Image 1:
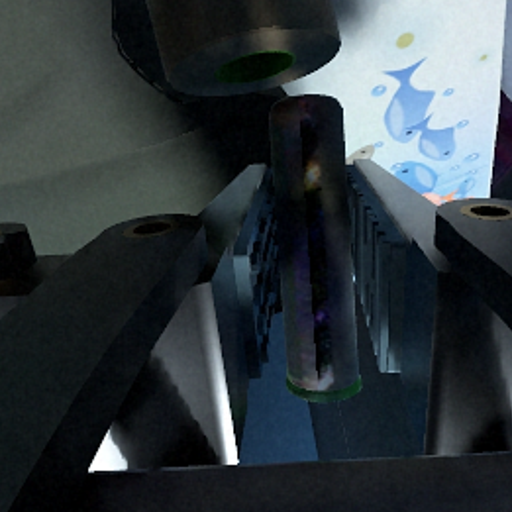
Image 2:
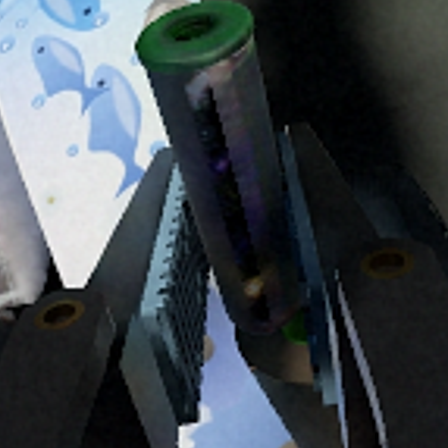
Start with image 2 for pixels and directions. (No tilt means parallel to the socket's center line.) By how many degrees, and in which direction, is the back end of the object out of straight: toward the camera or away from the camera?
6°, toward the camera
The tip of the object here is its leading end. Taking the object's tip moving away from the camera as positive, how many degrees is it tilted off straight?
6°
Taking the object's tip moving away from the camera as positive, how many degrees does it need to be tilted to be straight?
-6°
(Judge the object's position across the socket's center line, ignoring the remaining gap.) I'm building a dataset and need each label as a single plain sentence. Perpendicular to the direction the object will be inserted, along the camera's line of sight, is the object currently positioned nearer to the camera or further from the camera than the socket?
It is positioned nearer to the camera.
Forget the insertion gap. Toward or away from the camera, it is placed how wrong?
Too much toward the camera
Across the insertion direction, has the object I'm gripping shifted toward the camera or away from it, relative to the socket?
It has shifted toward the camera.
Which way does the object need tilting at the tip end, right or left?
Right
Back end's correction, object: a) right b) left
b
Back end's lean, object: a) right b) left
a
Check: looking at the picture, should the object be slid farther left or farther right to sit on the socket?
Farther right
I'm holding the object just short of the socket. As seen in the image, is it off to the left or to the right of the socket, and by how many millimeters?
To the left, 10.6 mm
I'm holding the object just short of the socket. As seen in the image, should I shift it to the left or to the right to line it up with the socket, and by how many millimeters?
To the right, 10.6 mm
